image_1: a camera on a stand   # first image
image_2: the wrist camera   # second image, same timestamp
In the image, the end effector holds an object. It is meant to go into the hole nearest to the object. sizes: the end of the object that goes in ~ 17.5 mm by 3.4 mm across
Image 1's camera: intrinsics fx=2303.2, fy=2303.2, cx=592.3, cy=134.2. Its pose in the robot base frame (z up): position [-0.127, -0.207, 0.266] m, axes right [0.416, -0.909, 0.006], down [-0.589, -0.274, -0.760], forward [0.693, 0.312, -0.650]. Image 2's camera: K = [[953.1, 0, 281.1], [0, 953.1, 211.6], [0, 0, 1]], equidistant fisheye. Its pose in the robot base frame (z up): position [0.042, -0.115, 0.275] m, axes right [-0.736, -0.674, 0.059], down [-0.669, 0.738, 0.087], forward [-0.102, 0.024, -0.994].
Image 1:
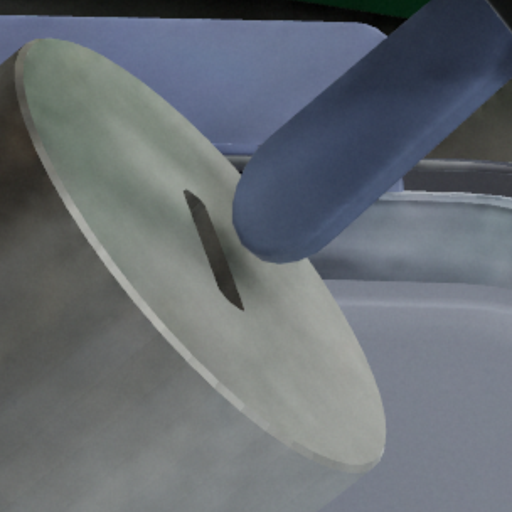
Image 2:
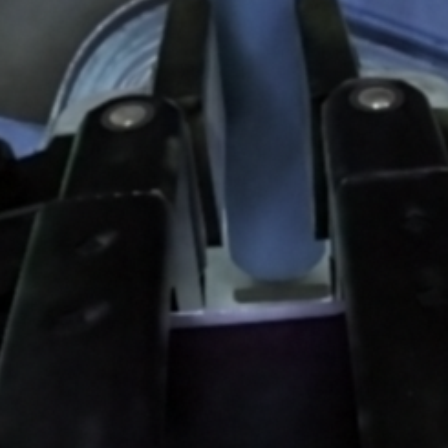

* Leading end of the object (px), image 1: [241, 239]
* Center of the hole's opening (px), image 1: [212, 247]
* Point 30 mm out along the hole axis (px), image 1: [435, 67]
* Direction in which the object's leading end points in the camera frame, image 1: [-0.76, 0.64, 0.08]
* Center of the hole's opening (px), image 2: [281, 293]
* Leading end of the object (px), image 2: [280, 277]
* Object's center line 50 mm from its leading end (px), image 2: [256, 33]
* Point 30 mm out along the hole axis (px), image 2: [278, 161]
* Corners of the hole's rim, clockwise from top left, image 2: [232, 288], [329, 282], [332, 298], [232, 304]
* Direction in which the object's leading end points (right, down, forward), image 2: [0.07, 0.78, 0.62]
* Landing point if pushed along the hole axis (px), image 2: [280, 287]
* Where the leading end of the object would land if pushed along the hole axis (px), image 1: [222, 254]
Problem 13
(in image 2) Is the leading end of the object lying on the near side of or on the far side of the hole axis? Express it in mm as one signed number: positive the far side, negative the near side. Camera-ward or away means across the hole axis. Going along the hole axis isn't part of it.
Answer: 1.6
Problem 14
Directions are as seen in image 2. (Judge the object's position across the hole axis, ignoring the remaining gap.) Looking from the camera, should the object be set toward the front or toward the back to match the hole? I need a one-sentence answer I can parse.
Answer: It should be set toward the front.
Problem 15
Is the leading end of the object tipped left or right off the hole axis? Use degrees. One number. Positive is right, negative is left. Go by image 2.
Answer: 3
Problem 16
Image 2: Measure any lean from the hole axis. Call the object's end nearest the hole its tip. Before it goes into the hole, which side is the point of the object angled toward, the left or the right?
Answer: It's angled toward the right.
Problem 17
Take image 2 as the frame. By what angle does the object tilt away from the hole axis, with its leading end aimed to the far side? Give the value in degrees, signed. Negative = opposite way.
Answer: -1
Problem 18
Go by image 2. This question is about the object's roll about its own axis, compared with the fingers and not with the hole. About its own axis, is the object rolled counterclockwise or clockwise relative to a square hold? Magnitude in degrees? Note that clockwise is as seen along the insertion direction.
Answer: 0°
